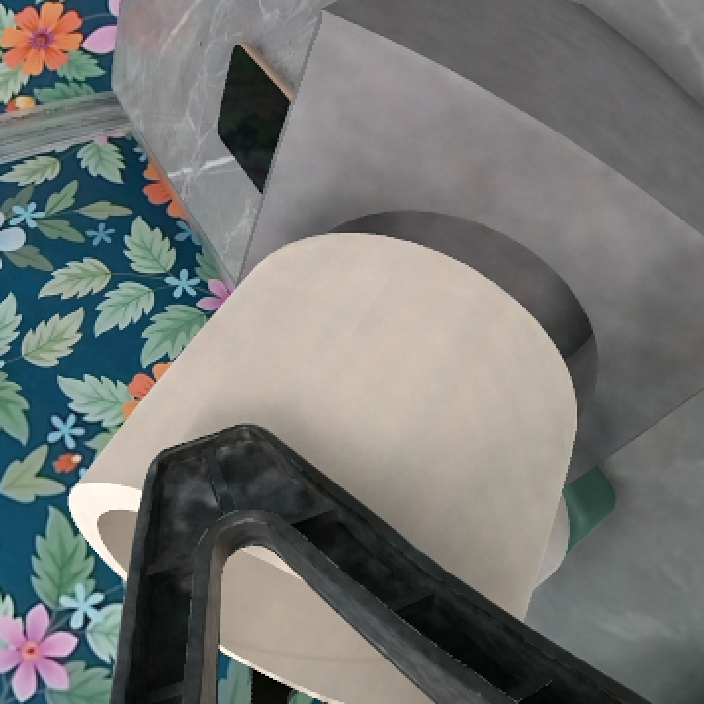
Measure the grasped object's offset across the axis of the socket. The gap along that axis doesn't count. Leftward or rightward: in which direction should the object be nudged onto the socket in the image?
Rightward
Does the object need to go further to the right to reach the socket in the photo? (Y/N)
Y
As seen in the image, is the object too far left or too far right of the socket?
Too far left
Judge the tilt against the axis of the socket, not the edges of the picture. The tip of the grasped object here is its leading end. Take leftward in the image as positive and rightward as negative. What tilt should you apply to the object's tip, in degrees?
2.3°
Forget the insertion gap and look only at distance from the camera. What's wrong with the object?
Too close to the camera.
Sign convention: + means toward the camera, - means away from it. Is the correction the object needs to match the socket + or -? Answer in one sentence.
The correction is -.
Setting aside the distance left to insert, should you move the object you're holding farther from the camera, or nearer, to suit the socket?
Farther
